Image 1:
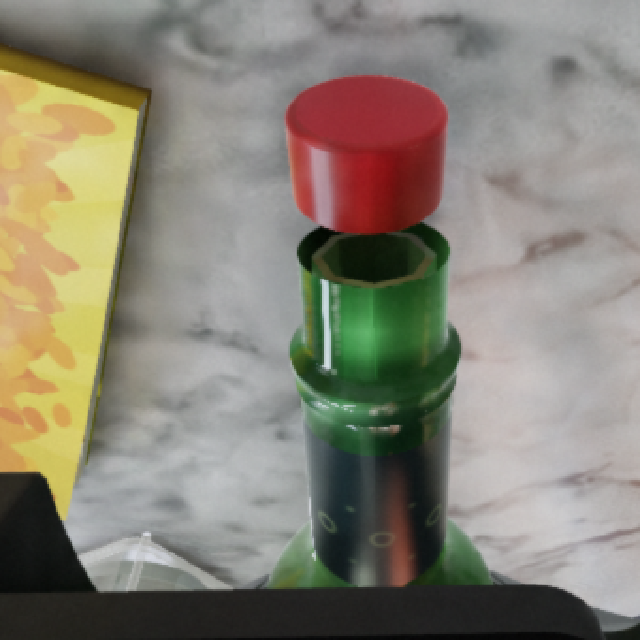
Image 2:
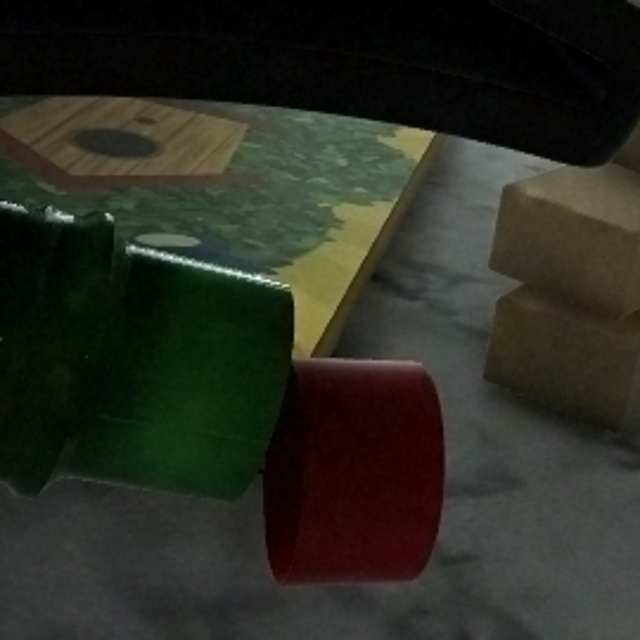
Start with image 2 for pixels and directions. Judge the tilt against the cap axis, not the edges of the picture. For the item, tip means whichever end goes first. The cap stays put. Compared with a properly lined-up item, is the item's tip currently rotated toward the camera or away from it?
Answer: The tip is rotated 6° away from the camera.

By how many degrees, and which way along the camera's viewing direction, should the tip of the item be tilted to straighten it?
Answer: 6° toward the camera

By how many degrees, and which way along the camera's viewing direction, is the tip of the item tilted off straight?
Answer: 6° away from the camera

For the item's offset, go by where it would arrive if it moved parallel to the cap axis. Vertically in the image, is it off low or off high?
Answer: High

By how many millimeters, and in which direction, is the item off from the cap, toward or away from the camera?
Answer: 5 mm toward the camera

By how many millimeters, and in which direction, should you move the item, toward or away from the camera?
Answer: 5 mm away from the camera

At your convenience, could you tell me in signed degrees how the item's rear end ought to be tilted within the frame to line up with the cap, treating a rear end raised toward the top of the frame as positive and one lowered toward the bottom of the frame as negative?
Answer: -10°

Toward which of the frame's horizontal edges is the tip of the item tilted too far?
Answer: Toward the bottom edge

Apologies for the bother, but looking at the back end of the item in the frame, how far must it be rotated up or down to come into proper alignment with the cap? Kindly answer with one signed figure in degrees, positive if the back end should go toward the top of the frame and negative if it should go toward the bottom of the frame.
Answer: -10°
